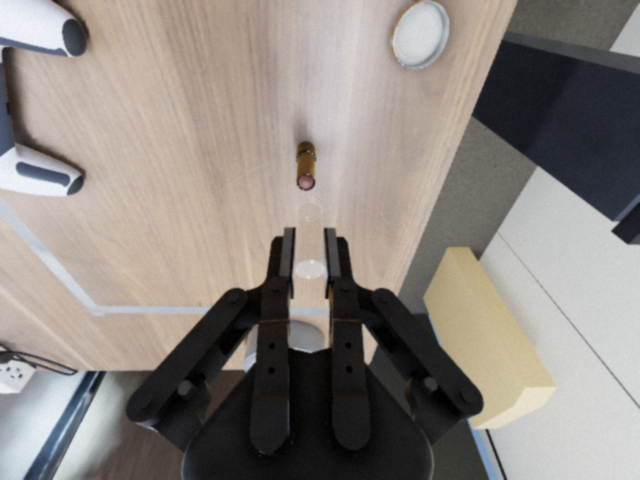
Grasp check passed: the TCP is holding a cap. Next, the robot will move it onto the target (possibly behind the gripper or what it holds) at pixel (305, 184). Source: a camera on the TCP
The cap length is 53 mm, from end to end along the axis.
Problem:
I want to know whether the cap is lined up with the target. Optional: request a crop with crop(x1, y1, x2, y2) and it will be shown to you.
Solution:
crop(260, 160, 360, 260)
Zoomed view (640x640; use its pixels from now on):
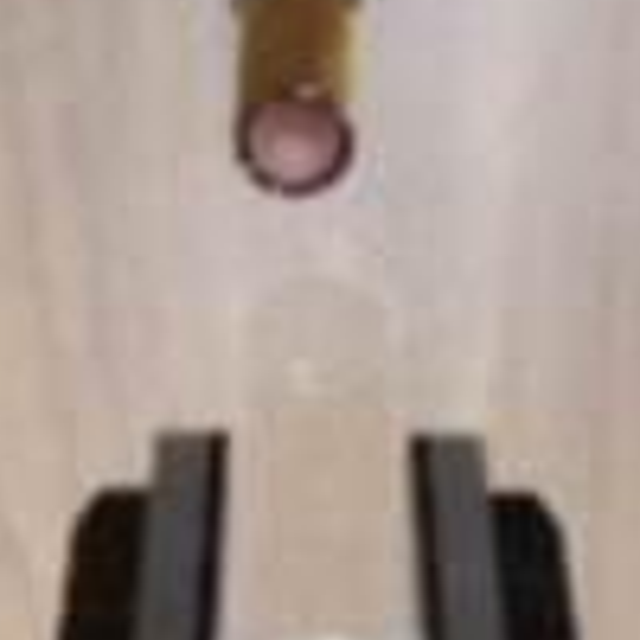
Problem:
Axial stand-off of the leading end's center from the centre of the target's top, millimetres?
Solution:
31.3 mm
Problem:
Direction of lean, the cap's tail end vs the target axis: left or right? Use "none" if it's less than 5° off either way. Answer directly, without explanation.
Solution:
none
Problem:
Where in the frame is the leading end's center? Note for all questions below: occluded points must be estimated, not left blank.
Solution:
[314, 308]
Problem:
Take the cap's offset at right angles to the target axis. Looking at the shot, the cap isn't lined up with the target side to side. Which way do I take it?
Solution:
Left
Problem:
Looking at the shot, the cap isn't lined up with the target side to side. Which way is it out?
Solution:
Right
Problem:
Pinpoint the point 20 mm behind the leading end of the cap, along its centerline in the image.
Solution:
[316, 440]
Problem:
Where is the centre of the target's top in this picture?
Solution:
[293, 157]
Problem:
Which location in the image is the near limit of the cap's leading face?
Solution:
[315, 242]
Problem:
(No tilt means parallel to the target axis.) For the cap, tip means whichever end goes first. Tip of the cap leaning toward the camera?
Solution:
Yes
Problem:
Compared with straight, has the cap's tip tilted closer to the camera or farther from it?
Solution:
Closer to the camera.
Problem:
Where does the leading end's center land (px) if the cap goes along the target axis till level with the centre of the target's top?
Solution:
[313, 156]
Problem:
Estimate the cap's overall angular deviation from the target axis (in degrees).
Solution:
5.9
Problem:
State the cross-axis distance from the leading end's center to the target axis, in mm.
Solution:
2.4
